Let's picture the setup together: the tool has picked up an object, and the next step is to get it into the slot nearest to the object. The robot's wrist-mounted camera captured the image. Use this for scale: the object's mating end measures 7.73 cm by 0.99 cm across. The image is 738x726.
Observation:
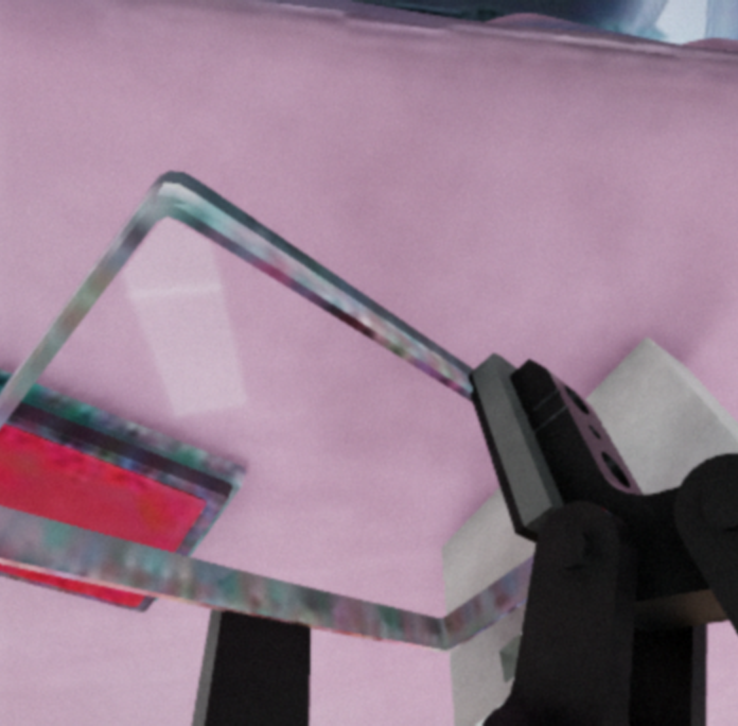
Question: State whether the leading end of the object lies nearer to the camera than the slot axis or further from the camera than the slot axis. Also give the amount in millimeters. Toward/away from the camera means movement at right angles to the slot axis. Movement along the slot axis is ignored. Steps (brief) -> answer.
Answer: Leading end at (540, 574), slot at (585, 596)
Gap along the axis ≈ 15.6 mm
Pushed straight in, it lands at (578, 591)
Its miss has a component of 7.7 px further from the camera
Scale that way ≈ 2.42 px/mm
Offset = 7.7 / 2.42 = 3.2 mm
=> Further, 3.2 mm
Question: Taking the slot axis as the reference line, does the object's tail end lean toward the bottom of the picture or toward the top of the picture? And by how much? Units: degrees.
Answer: 0°
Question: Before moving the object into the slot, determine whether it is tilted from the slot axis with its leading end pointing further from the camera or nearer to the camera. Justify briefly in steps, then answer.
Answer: If it were straight, the object would be seen about 51° from end-on
It's seen about 36° from end-on
Its tail end leans 51 - 36 = 15° nearer to the camera, so its leading end points further from the camera
=> Further
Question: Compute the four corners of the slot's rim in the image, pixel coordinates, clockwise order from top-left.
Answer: (499, 651), (674, 498), (692, 528), (504, 684)
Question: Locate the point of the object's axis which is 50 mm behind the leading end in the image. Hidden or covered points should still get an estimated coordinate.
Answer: (418, 520)
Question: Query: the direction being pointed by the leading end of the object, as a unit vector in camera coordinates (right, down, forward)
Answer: [0.63, 0.49, 0.61]
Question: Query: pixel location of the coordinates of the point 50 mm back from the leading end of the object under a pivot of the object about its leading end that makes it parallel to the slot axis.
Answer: (393, 507)
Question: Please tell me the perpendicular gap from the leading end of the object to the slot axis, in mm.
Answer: 3.2 mm
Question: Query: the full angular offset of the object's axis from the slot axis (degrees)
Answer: 15°
